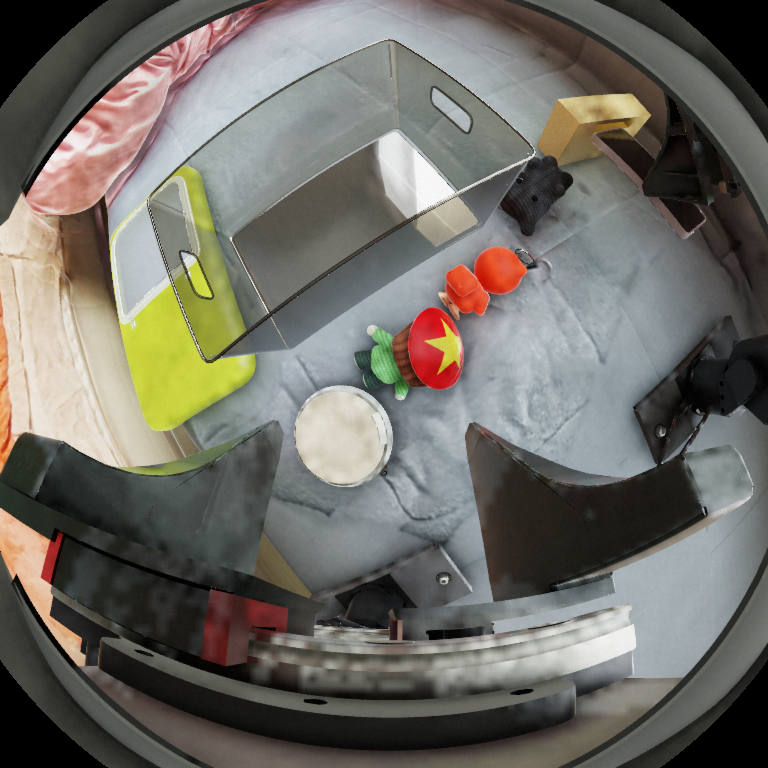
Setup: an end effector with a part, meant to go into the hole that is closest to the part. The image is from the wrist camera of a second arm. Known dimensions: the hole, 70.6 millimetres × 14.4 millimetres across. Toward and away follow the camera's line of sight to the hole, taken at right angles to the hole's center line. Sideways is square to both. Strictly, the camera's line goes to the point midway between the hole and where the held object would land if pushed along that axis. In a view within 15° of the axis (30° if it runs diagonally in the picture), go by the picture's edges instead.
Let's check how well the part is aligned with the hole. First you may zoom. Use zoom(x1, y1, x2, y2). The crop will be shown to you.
zoom(540, 80, 760, 300)
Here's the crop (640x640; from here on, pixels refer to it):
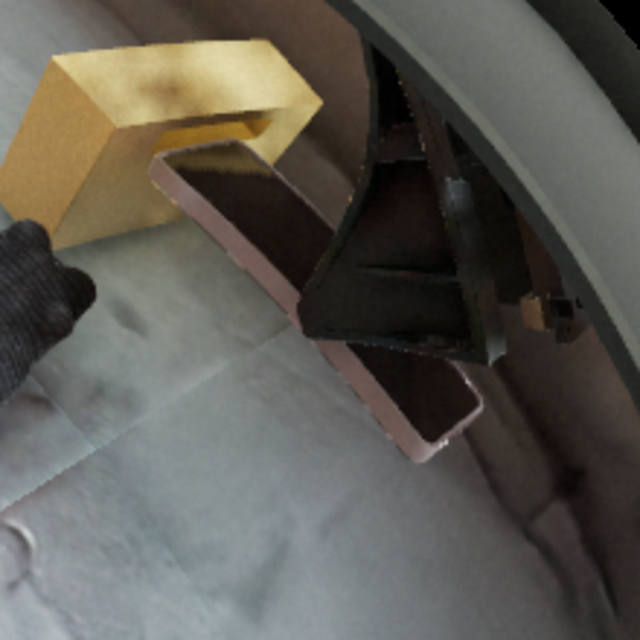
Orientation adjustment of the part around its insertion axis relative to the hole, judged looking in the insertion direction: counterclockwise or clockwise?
counterclockwise
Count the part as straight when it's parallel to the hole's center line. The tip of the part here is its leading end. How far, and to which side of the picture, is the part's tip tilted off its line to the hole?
10.8° to the left
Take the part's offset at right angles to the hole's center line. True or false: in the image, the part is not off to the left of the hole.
False
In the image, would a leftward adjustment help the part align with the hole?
No
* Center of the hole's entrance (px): [214, 134]
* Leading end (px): [190, 152]
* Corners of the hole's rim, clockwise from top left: [164, 131], [274, 118], [259, 138], [149, 154]
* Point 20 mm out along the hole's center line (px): [247, 173]
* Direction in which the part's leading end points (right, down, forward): [-0.52, -0.84, 0.19]
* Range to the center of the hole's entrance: 42.8 cm
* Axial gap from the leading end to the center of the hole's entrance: 4.3 mm
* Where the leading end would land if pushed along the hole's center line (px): [183, 143]
